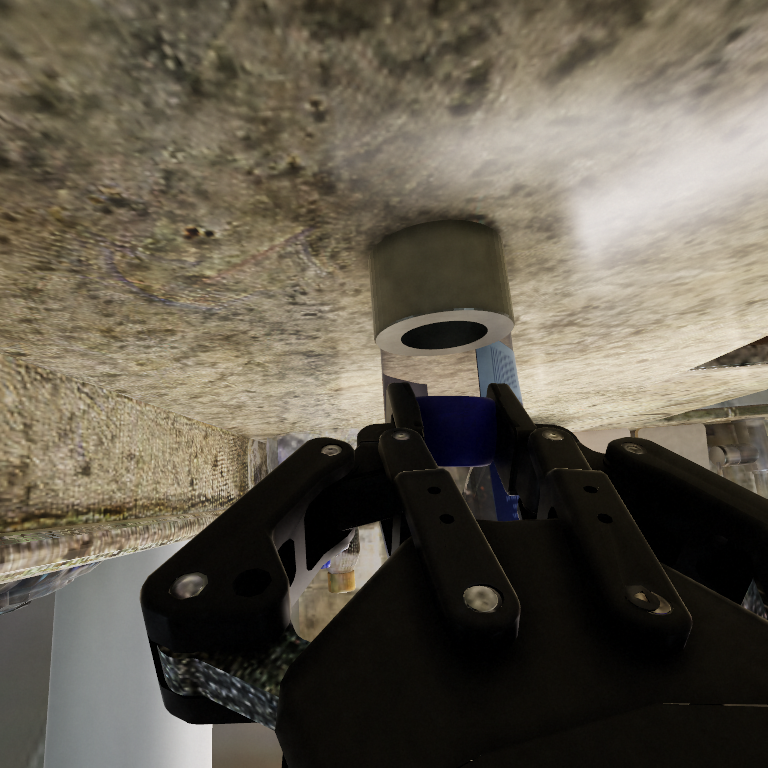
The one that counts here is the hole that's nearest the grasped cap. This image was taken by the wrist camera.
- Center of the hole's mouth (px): (443, 336)
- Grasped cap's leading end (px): (450, 398)
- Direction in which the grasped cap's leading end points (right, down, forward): [0.03, -0.99, 0.10]
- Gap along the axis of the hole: 24.8 mm
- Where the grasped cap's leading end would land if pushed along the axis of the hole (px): (442, 330)
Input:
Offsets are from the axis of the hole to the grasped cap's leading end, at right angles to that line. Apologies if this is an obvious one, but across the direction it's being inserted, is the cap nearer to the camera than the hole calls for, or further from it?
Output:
nearer
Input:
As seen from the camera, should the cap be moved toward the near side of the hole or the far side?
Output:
far
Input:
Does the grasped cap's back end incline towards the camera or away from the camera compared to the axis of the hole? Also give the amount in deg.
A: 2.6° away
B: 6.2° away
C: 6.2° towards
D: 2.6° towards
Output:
B
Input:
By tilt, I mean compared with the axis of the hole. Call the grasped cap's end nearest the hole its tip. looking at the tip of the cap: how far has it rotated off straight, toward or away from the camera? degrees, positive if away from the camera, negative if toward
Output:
-6.2°
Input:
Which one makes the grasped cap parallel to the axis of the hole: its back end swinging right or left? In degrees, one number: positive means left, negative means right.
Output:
-7.3
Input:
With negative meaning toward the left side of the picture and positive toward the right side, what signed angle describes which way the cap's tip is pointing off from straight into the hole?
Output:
+7.3°
